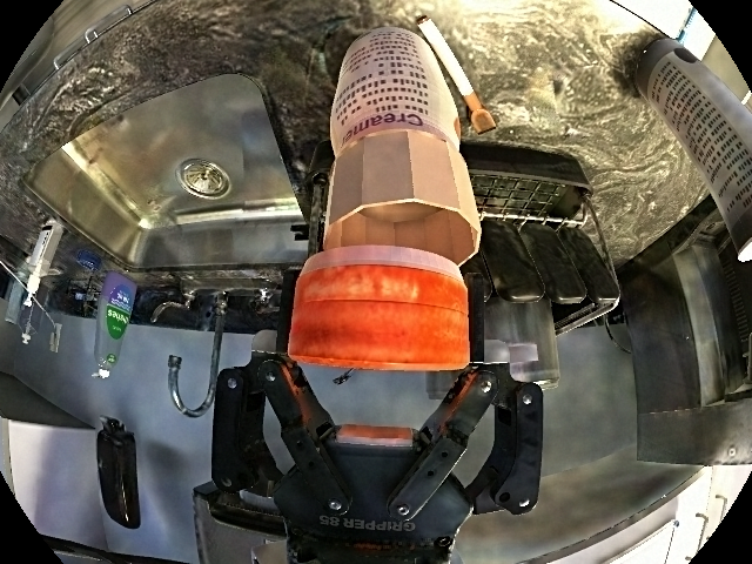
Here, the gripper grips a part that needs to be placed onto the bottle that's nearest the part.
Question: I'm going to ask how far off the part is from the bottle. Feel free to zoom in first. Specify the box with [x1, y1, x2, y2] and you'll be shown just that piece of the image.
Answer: [170, 80, 550, 460]
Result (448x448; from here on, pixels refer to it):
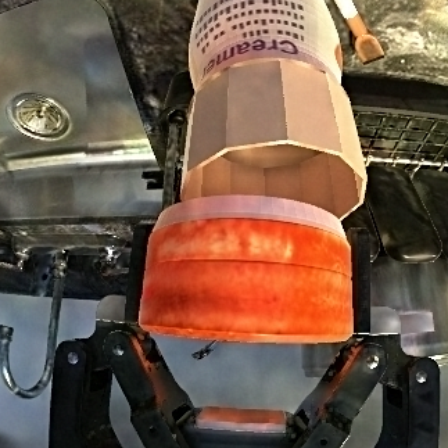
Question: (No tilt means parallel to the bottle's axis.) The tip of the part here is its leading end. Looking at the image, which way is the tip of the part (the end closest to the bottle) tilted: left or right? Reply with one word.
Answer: right
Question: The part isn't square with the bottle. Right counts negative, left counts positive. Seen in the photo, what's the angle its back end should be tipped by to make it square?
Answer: -3°
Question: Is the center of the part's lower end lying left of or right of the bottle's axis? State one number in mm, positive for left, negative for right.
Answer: 8.7
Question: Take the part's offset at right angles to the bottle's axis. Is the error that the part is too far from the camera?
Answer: Yes
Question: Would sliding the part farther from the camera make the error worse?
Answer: Yes
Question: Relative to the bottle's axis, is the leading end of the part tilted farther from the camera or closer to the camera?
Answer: closer
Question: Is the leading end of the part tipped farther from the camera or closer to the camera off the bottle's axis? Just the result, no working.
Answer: closer
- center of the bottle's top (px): [274, 199]
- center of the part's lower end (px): [250, 229]
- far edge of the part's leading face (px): [253, 249]
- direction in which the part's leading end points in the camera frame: [0.05, -0.97, 0.25]
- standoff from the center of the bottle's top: 7.0 mm
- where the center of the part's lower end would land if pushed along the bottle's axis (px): [249, 212]
